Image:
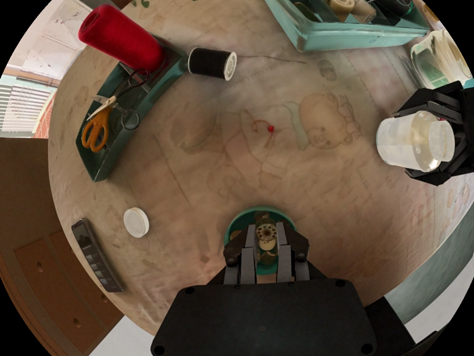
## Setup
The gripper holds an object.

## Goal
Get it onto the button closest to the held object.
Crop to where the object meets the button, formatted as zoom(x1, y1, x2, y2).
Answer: zoom(200, 190, 300, 290)
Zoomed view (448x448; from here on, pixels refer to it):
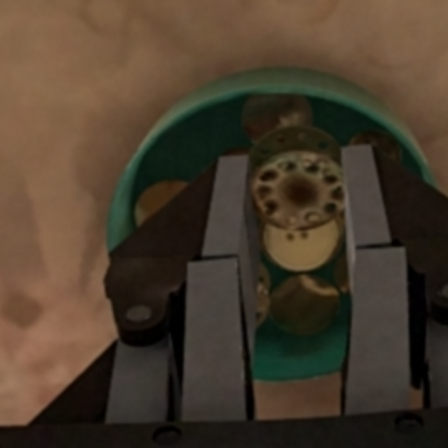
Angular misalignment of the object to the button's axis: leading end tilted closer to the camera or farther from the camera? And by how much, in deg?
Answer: 12° closer
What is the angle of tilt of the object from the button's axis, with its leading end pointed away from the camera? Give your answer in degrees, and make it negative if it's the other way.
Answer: -12
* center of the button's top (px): [277, 120]
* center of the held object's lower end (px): [296, 164]
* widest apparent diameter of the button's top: 71 px
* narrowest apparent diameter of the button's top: 66 px
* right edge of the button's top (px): [312, 119]
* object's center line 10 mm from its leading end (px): [296, 191]
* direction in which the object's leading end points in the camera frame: [0.12, -0.33, 0.94]
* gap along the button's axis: 29.9 mm
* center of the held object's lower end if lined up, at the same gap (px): [275, 166]
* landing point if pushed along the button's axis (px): [294, 117]
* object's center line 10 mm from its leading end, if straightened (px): [296, 183]
